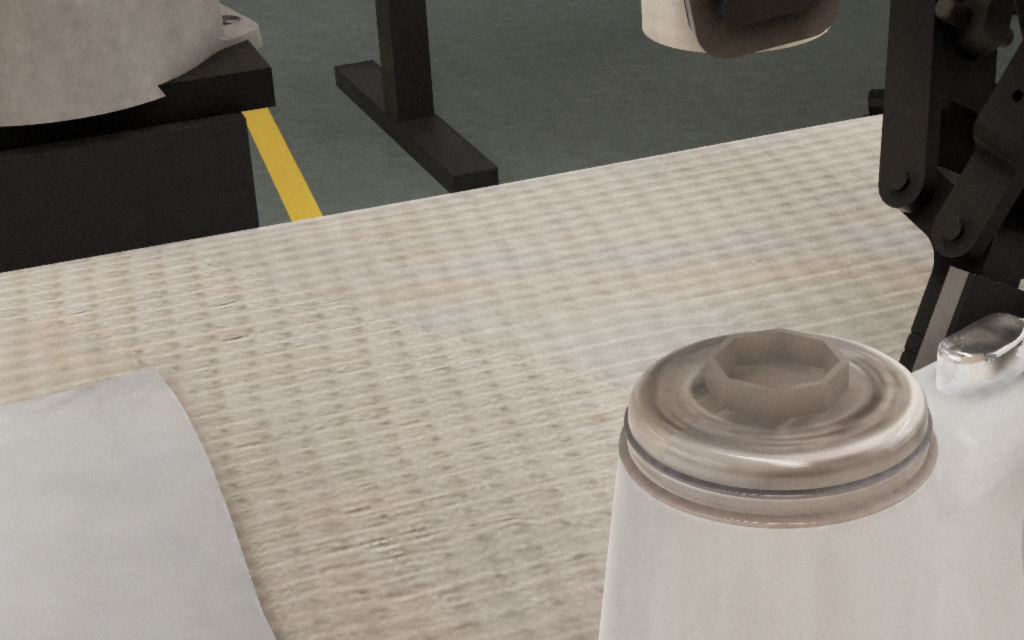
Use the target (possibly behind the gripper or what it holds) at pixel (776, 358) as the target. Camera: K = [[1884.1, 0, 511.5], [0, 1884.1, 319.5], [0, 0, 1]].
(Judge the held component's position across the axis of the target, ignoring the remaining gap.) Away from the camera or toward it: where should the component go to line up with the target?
Away from it
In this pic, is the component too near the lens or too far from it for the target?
Too near
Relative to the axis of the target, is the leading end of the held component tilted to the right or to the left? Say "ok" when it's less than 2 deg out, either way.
ok
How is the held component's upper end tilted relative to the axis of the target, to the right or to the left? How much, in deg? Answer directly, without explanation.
0 deg
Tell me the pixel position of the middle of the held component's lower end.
[736, 23]
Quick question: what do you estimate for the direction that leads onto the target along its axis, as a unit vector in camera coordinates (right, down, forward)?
[0.06, 0.90, 0.43]
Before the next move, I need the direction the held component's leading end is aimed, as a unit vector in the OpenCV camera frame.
[0.06, 0.89, 0.44]
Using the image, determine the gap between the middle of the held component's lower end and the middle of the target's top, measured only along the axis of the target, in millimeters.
61.3 mm
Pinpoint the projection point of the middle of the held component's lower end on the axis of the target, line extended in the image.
[778, 19]
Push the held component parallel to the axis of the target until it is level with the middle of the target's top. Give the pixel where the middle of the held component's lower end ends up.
[738, 363]
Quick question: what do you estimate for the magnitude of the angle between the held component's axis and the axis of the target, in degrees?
1 deg
